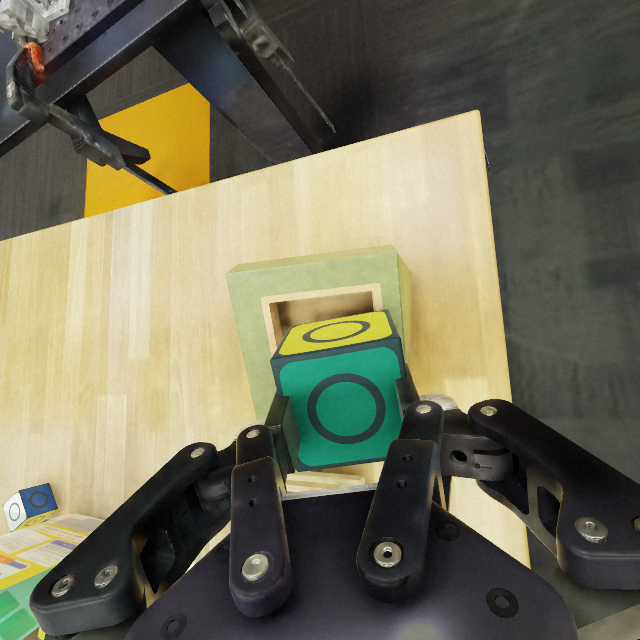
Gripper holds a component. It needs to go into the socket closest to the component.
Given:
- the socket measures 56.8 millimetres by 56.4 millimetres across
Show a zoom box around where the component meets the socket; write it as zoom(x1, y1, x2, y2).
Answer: zoom(180, 250, 450, 520)
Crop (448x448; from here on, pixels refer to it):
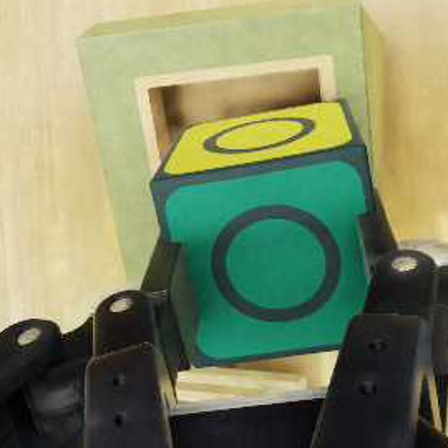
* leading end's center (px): (277, 189)
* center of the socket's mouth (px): (244, 158)
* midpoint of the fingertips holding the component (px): (275, 232)
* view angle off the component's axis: 19.8 deg
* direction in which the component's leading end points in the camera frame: [0.09, -0.23, 0.97]
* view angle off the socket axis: 22.5 deg
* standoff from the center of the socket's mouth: 5.8 mm
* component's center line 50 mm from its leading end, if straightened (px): (280, 272)
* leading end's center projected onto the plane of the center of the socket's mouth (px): (277, 181)

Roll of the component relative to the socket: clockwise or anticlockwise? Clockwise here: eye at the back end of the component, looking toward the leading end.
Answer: anticlockwise

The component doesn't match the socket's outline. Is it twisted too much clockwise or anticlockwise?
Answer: anticlockwise

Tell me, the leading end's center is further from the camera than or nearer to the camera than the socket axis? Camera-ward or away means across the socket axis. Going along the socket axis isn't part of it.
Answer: further

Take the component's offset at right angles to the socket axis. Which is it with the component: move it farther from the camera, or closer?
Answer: Move it closer to the camera, 8.1 mm.

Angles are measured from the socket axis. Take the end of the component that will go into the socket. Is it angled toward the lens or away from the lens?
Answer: Away from the lens

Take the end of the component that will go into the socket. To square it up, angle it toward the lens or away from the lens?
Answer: Toward the lens
